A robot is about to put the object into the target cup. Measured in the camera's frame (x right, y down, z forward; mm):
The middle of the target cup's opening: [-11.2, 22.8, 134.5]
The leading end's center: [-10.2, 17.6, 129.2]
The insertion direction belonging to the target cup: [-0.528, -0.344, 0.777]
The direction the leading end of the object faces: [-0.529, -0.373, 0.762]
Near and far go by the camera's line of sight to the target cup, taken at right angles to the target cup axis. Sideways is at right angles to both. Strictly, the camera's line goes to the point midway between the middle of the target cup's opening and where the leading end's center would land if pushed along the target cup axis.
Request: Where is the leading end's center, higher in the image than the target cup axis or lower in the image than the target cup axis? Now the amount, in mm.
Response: higher, 3.4 mm

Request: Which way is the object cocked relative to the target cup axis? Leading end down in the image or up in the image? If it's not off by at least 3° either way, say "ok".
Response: ok

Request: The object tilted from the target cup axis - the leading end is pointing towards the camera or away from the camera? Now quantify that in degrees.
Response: towards, 1.6°

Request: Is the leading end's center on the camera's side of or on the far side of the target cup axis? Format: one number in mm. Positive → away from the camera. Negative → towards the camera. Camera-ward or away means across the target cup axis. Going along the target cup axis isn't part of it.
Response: -6.0
